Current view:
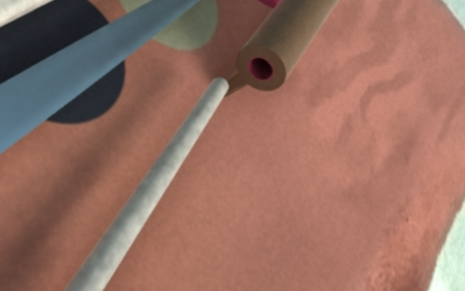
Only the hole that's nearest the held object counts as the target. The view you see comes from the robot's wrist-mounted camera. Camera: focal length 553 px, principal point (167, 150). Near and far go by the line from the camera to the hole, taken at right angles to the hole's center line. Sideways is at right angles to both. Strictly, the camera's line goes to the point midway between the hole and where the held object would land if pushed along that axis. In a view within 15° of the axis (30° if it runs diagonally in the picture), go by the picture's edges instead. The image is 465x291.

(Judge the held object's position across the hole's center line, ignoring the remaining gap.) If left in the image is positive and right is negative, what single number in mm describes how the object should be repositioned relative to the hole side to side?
-5.8 mm
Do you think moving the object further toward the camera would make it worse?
No
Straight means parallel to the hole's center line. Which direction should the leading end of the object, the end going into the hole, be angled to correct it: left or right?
right
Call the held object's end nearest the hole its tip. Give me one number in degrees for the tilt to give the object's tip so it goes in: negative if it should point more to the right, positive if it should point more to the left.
-3°
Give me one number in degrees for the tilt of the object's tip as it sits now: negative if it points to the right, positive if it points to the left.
+3°
